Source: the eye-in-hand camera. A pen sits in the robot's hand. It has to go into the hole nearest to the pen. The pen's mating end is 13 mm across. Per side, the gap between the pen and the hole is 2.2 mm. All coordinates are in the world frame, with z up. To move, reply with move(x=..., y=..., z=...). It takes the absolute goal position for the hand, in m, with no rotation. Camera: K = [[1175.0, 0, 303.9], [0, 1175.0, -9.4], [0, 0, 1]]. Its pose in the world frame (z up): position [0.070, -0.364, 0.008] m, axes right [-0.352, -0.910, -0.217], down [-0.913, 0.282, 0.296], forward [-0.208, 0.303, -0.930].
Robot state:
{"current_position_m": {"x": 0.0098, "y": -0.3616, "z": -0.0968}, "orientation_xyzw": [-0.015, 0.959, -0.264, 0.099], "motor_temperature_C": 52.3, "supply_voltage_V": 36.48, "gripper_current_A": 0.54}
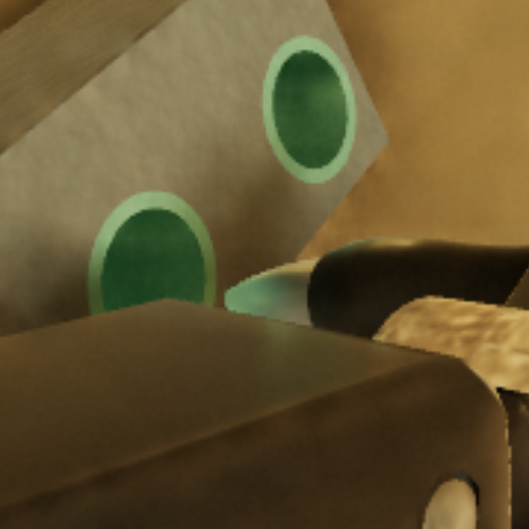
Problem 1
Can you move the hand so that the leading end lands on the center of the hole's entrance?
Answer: move(x=0.0157, y=-0.3545, z=-0.0947)
